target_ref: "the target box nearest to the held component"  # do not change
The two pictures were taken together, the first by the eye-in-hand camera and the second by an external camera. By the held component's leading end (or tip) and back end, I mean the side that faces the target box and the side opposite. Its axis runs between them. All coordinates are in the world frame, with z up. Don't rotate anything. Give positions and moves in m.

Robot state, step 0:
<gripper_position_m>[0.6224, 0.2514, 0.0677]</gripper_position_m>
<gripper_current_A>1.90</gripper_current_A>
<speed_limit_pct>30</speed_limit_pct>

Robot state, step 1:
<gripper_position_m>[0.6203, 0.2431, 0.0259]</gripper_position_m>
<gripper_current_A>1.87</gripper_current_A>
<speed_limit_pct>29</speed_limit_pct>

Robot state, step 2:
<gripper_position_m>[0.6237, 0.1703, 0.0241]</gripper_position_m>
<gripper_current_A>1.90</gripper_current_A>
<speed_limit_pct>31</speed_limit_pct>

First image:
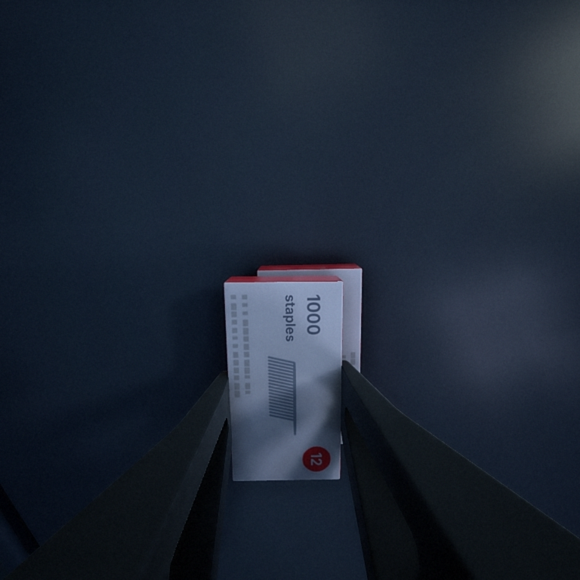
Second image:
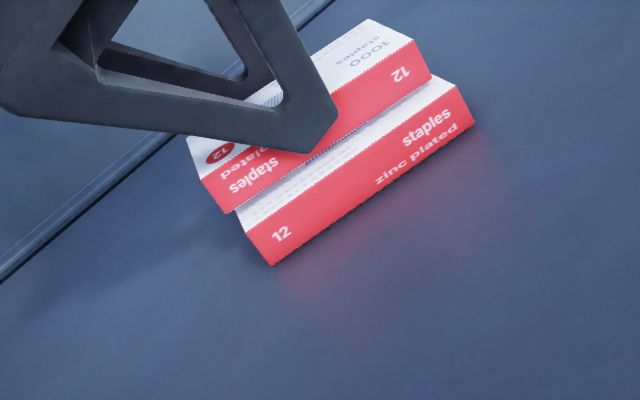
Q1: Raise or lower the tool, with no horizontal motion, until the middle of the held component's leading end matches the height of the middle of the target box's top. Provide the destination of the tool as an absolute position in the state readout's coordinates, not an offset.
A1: [0.6237, 0.1703, 0.0217]
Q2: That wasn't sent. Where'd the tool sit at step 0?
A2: [0.6224, 0.2514, 0.0677]
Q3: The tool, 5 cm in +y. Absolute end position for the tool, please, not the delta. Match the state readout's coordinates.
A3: [0.6237, 0.2203, 0.0241]
